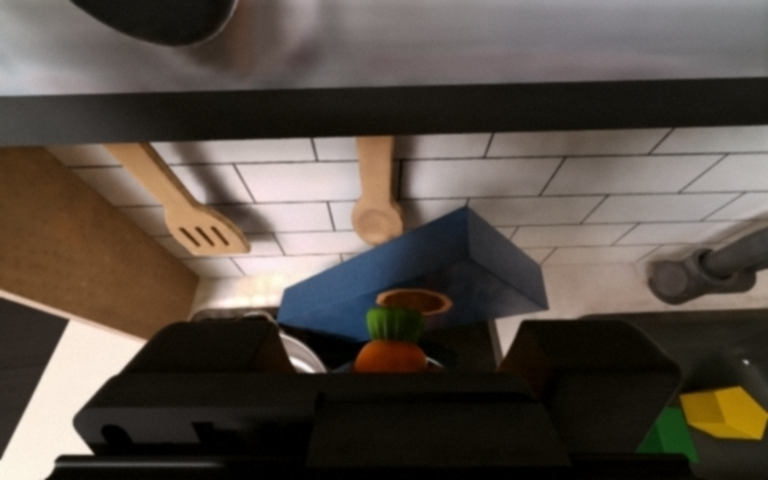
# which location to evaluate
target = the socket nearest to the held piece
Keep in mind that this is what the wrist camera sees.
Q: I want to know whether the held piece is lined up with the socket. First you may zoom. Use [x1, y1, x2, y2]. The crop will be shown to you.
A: [320, 230, 480, 390]
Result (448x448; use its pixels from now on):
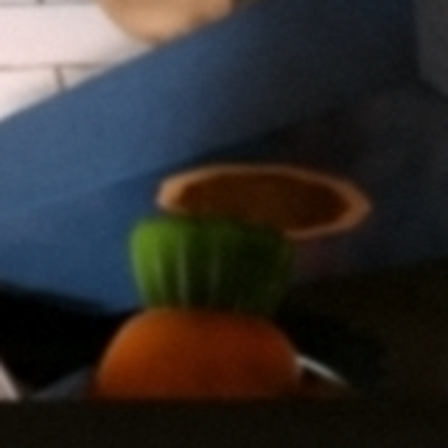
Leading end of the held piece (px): (215, 216)
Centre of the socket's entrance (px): (262, 204)
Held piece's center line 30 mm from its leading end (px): (202, 386)
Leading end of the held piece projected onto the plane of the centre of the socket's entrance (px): (216, 193)
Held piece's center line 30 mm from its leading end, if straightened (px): (204, 385)
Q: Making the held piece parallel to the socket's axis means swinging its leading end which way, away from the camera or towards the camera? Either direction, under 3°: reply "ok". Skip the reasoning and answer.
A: Away
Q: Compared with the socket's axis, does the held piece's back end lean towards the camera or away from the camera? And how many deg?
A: Away, 5°
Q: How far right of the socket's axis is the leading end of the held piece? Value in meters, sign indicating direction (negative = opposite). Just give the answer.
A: -0.009
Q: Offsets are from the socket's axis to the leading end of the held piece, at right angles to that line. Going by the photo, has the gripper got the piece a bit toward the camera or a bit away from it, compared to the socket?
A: A bit toward the camera, 5 mm.
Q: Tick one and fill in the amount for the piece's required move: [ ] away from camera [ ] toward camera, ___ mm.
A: Away from camera, 5 mm
